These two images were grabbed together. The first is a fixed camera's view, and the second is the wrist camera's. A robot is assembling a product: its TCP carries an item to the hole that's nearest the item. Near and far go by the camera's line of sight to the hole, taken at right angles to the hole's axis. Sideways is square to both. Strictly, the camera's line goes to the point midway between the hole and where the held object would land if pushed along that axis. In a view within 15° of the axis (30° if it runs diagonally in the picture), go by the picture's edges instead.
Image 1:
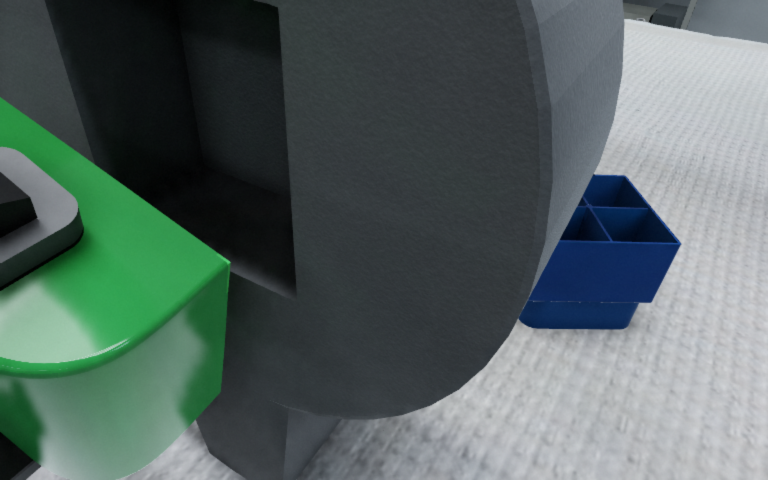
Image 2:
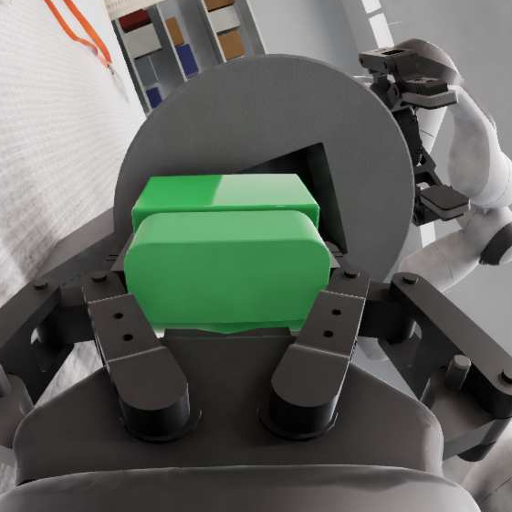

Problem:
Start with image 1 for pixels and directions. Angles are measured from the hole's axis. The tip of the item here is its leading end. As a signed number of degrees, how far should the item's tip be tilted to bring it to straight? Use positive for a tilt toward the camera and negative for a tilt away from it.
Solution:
-4°
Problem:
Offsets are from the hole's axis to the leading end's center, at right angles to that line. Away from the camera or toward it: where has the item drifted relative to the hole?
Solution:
Away from it
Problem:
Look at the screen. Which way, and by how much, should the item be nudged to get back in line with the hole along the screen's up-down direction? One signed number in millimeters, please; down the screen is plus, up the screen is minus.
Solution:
-18.7 mm
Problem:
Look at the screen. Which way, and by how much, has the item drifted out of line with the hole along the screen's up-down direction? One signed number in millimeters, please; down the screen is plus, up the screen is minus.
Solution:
+18.7 mm
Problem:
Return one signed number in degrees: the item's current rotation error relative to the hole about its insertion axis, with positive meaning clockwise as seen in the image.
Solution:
18
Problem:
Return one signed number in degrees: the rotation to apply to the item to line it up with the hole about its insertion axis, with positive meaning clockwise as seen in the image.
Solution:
-18
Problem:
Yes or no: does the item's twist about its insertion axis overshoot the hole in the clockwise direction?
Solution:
Yes
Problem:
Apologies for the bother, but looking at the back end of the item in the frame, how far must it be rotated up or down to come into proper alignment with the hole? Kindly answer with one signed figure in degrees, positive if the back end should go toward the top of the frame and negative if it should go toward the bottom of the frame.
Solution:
+5°
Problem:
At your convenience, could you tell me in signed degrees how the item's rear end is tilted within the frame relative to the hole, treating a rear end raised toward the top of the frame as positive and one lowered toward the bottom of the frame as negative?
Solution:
-5°
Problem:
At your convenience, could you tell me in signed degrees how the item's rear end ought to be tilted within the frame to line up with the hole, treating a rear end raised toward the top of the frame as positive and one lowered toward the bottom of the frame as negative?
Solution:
+5°
